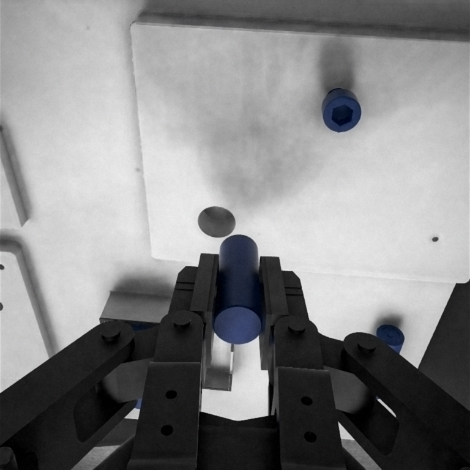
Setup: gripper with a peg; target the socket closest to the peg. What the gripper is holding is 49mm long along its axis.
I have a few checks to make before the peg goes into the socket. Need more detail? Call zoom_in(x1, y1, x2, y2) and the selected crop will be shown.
zoom_in(130, 180, 340, 390)
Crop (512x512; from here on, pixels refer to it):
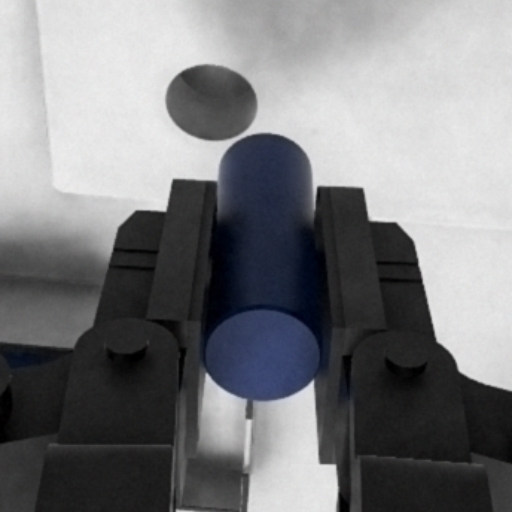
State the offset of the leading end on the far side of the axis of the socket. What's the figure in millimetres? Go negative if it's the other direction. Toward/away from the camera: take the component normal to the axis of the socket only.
1
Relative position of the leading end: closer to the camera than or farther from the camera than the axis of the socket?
farther
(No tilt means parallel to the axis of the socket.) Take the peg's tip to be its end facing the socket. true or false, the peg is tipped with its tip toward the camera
false
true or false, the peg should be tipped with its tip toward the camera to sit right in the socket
true
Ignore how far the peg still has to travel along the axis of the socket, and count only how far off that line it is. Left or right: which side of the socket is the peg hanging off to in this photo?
right
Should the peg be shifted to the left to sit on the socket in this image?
Yes
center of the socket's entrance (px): [211, 103]
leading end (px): [265, 173]
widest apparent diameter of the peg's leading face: 94 px
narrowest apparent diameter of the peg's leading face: 81 px
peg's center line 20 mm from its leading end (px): [264, 237]
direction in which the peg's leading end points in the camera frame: [0.01, -0.46, 0.89]
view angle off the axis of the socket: 36 deg
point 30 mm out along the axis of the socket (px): [190, 210]
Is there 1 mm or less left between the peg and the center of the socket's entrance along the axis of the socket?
no
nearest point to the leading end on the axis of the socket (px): [200, 158]
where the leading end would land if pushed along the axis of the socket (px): [271, 117]
